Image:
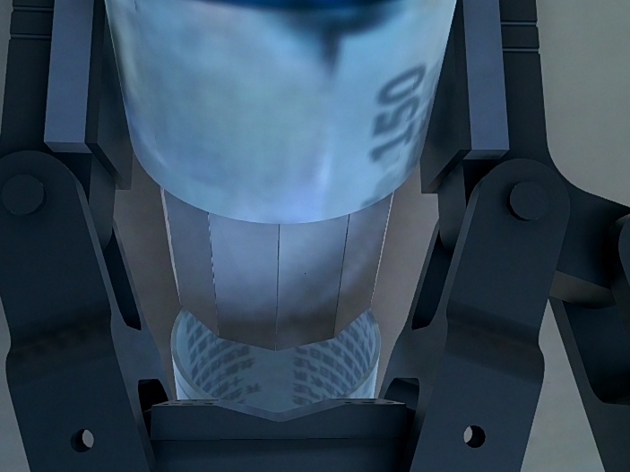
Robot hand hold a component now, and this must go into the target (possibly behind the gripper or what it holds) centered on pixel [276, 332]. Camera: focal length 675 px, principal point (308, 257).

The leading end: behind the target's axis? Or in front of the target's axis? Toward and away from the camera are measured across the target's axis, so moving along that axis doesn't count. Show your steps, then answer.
Leading end at (276, 264), target at (276, 332)
Gap along the axis ≈ 22.6 mm
Pushed straight in, it lands at (275, 343)
Its miss has a component of 10.7 px toward the viewer
Scale that way ≈ 3.25 px/mm
Offset = 10.7 / 3.25 = 3.3 mm
Final answer: In front
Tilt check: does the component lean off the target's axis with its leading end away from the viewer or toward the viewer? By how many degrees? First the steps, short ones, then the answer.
Leading end at (276, 264)
50 mm back along its center line: (281, 35)
If it were straight, that would be at (278, 11)
The difference has a component of 19.8 px toward the viewer
At about 2.43 px/mm, that's 19.8 / 2.43 = 8.1 mm
Its tail end leans asin(8.1 / 50) = 9° that way, so its leading end points away from the viewer
Final answer: 9° away
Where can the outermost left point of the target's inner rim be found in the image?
(176, 332)
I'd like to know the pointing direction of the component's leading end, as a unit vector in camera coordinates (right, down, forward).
[-0.05, 0.66, 0.75]
